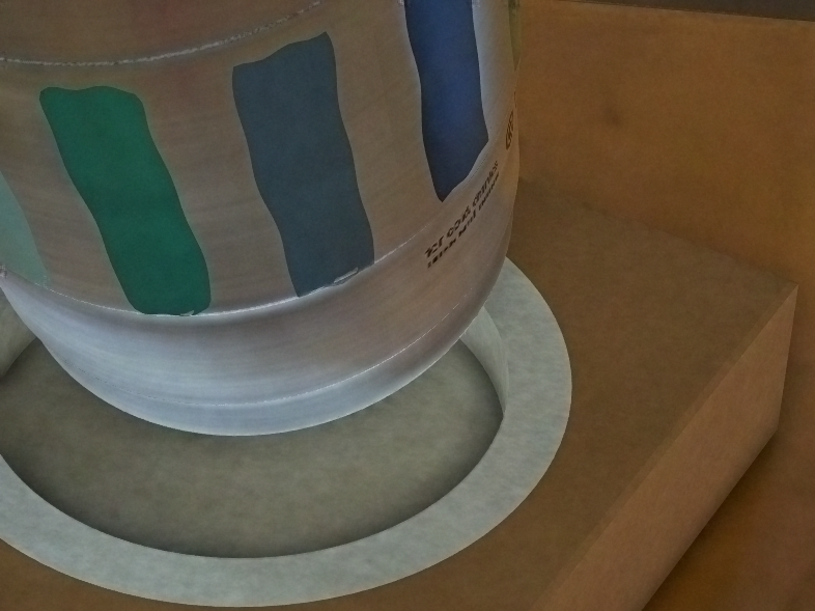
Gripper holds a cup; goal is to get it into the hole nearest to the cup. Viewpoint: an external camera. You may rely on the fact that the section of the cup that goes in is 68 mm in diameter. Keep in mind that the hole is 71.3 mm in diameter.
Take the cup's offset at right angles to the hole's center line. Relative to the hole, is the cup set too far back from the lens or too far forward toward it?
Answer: Too far back from the lens, 2.3 mm.
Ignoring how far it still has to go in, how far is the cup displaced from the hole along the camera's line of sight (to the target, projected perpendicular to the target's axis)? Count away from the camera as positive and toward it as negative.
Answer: +2.3 mm
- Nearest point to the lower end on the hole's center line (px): [244, 238]
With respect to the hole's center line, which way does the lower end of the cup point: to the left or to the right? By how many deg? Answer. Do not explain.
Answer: Right, 9.6 degrees
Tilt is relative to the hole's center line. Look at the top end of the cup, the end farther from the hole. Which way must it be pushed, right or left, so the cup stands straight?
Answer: Right
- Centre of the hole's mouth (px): [246, 371]
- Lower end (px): [265, 227]
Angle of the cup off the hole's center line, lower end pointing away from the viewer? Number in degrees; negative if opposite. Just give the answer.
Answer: +15.1
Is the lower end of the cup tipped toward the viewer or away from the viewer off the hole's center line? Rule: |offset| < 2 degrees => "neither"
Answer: Away
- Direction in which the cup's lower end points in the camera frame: [0.10, 0.53, 0.84]
